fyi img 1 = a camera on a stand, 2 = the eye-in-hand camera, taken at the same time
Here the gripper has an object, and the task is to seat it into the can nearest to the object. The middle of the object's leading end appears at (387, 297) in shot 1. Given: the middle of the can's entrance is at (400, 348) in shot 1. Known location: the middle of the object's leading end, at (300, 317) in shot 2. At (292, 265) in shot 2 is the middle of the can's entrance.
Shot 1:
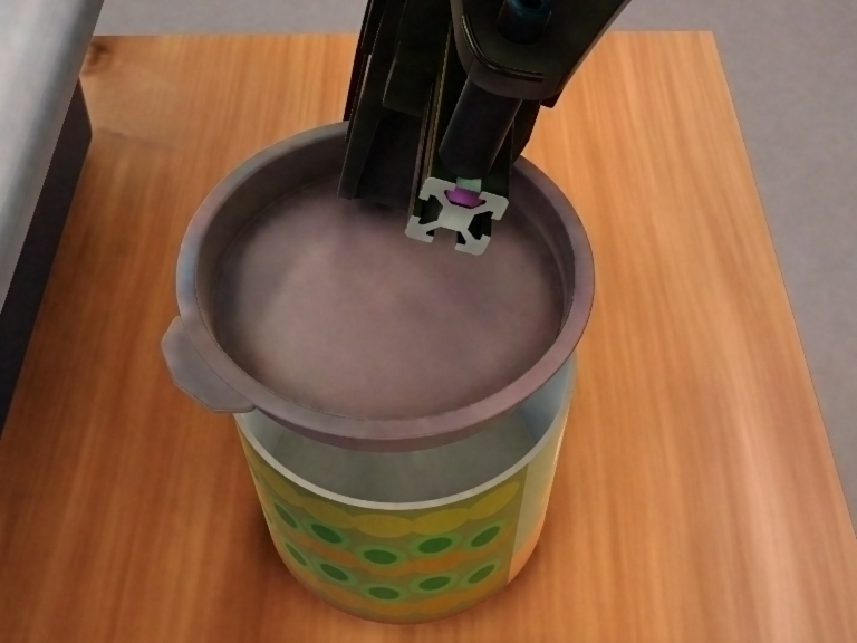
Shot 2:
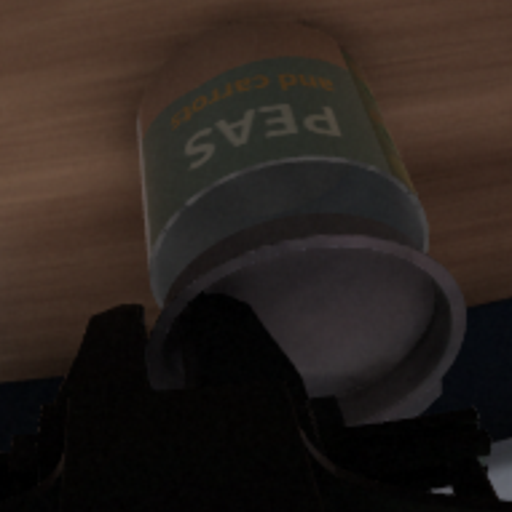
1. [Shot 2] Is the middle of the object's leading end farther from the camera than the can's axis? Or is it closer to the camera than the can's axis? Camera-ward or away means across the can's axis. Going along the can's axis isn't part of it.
Farther
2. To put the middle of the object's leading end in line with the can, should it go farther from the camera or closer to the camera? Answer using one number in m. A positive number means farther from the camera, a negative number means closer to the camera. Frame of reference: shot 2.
-0.0017
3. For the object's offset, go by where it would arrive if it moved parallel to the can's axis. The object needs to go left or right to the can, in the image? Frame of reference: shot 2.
Right
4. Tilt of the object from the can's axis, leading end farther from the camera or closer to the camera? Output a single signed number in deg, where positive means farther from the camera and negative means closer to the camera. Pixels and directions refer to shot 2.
2
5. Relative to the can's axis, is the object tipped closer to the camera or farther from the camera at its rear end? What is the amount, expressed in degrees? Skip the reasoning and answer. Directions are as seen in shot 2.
2° closer
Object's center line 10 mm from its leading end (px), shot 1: (387, 259)
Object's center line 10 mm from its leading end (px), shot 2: (309, 352)
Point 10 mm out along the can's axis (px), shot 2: (300, 298)
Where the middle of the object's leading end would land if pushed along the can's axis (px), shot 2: (289, 271)
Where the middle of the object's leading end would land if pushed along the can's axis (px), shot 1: (390, 345)
